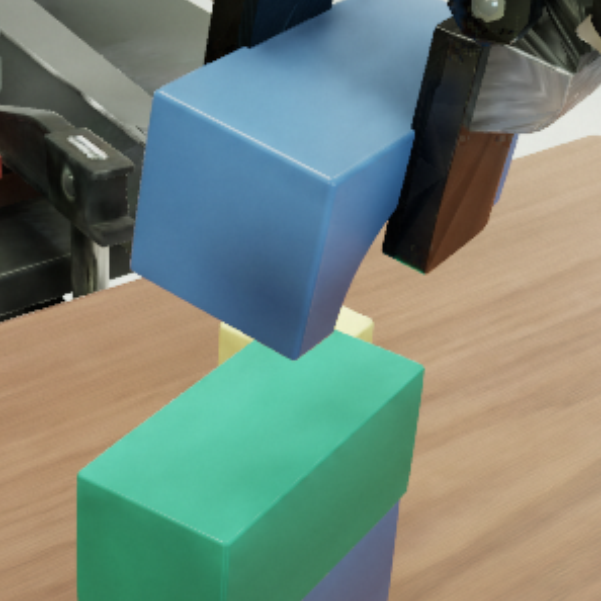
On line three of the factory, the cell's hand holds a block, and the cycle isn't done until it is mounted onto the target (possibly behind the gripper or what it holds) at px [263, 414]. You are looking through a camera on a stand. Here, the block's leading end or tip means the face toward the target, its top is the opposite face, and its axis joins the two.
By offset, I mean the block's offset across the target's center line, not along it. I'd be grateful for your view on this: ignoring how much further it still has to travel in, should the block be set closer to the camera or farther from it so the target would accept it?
closer
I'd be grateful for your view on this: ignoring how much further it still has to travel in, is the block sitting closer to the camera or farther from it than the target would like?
farther
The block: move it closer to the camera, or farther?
Closer
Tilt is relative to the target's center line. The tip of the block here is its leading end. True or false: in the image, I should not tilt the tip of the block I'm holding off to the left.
True
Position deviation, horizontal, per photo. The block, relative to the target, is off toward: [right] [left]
Right
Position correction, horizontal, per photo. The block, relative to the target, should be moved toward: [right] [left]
Left
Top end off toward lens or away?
toward
